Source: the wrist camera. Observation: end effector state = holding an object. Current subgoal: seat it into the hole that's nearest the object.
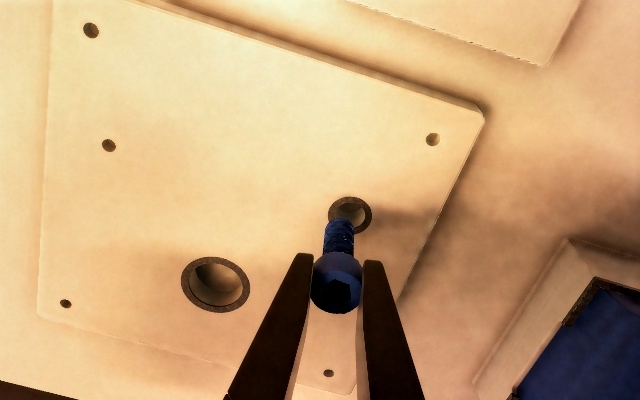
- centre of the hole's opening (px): (349, 216)
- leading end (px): (339, 230)
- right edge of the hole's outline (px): (365, 216)
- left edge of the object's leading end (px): (324, 230)
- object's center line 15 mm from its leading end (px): (338, 261)
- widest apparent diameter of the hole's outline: 31 px
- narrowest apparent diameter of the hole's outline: 27 px
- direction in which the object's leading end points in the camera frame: [0.06, -0.47, 0.88]
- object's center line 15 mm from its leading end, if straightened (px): (338, 261)
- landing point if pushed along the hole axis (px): (339, 221)
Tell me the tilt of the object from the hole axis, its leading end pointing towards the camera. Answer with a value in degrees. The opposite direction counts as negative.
0
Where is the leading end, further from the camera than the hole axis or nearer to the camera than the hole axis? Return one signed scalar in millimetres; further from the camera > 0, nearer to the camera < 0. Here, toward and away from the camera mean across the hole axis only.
1.8
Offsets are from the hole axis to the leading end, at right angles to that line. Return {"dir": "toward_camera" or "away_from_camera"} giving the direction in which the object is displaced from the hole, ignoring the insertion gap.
{"dir": "away_from_camera"}
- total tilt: 1°
